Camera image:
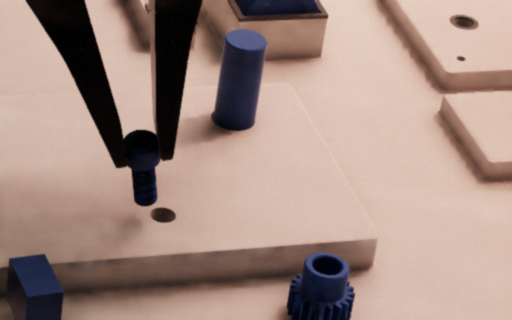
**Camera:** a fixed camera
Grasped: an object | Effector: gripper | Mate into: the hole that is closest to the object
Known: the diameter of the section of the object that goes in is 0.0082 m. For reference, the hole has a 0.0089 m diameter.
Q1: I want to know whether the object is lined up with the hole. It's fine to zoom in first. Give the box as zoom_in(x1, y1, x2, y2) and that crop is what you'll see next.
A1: zoom_in(80, 120, 210, 250)
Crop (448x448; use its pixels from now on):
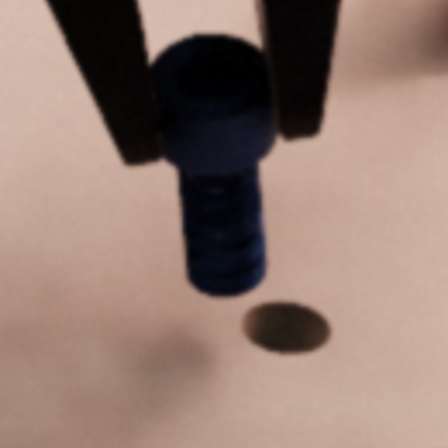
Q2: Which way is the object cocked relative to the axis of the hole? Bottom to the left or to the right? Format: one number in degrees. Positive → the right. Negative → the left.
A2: 8
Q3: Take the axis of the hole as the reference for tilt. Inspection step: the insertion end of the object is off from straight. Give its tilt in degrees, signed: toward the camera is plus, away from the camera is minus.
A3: -11°
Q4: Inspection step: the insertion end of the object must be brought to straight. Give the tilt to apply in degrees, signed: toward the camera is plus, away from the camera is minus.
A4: 11°
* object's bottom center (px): (227, 272)
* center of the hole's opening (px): (285, 327)
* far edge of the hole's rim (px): (288, 302)
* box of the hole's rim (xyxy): [241, 301, 329, 353]
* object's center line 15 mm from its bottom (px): (219, 167)
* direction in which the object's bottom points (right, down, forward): [0.01, 0.71, 0.70]
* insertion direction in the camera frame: [-0.13, 0.83, 0.55]
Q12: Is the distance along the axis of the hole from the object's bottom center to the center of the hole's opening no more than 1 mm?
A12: no
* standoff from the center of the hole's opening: 6 mm
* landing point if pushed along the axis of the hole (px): (221, 322)
